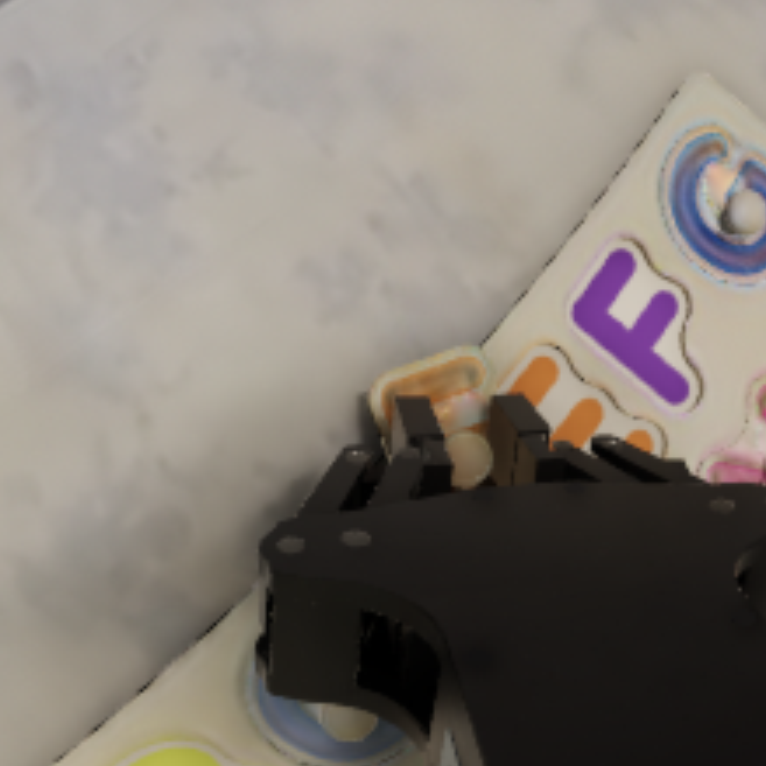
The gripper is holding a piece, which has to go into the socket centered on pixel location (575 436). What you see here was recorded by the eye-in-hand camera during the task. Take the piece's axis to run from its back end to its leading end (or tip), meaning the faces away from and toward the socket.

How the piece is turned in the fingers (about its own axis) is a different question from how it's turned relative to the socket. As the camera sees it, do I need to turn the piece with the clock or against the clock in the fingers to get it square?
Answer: with

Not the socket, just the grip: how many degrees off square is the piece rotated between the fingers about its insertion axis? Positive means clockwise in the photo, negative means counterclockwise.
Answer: -20.3°

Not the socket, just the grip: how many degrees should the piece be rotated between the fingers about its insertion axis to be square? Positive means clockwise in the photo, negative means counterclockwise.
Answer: 20.3°

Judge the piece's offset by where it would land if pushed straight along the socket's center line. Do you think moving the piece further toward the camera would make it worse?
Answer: Yes

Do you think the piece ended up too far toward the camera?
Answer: Yes

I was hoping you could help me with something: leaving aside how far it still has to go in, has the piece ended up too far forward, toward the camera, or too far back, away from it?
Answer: forward

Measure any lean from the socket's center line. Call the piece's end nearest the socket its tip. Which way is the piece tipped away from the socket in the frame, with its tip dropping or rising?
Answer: dropping

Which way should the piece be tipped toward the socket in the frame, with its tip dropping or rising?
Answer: rising

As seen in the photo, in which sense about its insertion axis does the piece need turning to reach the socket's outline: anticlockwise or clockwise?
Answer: anticlockwise
